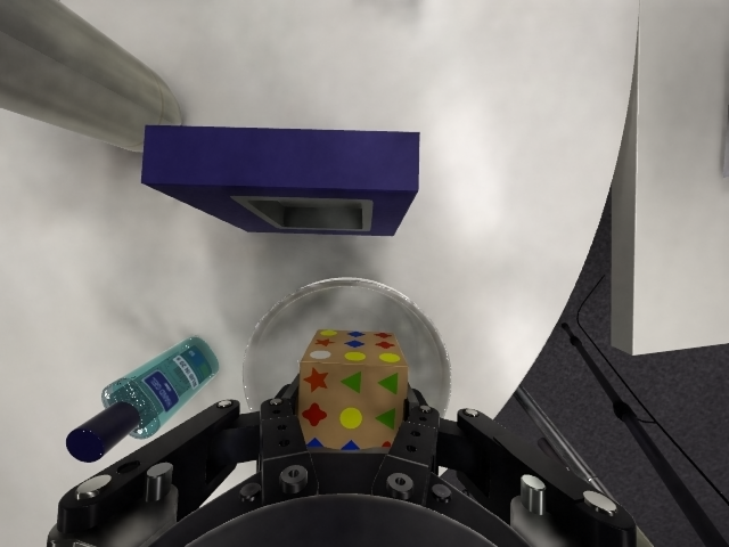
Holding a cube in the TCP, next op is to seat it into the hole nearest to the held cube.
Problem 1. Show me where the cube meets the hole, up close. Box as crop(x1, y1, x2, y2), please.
crop(140, 70, 560, 490)
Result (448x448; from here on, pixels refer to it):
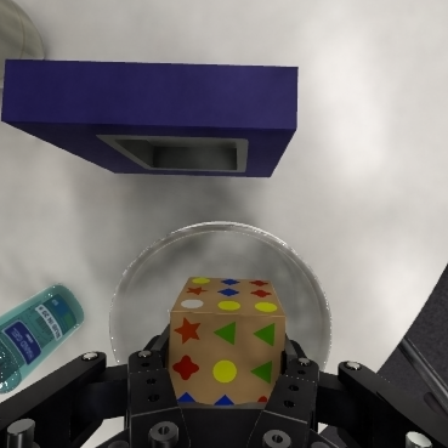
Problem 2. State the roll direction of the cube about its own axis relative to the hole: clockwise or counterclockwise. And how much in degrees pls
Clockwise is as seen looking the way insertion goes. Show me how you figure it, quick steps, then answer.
Across its leading end, its midline runs from (180, 290) to (277, 293)
Matched to the hole, that would run from (180, 289) to (277, 293)
So it's rolled about 2° clockwise
=> clockwise, 2 degrees
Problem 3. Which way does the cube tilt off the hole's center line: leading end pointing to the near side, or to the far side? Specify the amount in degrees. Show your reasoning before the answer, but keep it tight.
If it were straight, the cube would be seen about 102° from end-on
It's seen about 110° from end-on
Its back end leans 110 - 102 = 8° to the far side, so its leading end points to the near side
=> near side, 8 degrees
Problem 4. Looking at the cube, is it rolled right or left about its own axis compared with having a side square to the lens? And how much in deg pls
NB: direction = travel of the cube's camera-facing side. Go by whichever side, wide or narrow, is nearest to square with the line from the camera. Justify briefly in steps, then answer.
Across its leading end, its midline runs from (180, 290) to (277, 293)
Square to the camera, that would run from (180, 290) to (277, 292)
So it's rolled about 0°
=> 0 degrees
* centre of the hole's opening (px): (186, 157)
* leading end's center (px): (229, 291)
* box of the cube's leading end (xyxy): [169, 275, 286, 314]
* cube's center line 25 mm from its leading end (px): (227, 334)
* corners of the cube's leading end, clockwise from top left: (188, 275), (270, 278), (286, 314), (169, 310)
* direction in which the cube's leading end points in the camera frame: [0.04, -1.00, -0.08]
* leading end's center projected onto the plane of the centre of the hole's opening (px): (233, 159)
